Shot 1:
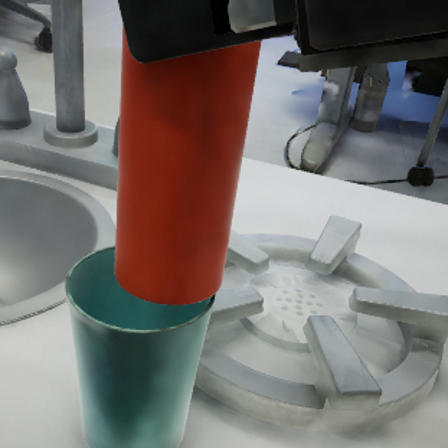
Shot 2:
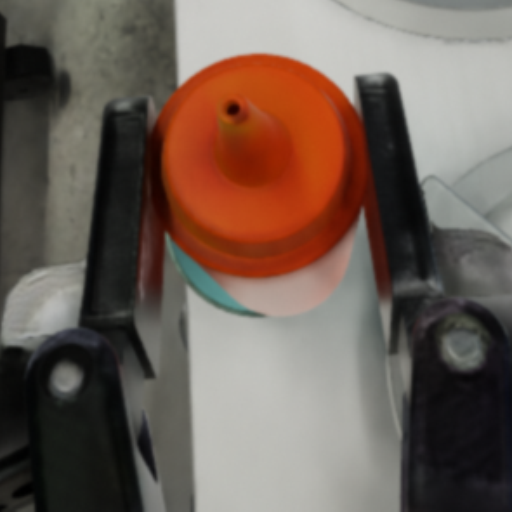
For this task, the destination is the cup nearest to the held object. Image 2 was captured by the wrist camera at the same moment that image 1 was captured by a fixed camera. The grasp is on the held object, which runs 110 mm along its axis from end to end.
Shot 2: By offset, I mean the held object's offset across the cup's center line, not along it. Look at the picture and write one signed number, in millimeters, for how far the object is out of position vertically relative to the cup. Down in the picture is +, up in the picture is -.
+6.7 mm

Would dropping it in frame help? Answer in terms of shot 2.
No

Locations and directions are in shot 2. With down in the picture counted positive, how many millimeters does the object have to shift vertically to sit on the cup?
-6.7 mm

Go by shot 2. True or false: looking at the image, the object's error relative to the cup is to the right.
True

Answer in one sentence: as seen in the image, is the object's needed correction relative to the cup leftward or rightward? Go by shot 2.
Its needed correction is leftward.

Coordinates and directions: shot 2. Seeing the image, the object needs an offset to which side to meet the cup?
The left

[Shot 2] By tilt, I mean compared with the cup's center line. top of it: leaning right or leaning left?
right

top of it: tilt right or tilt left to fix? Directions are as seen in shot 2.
left
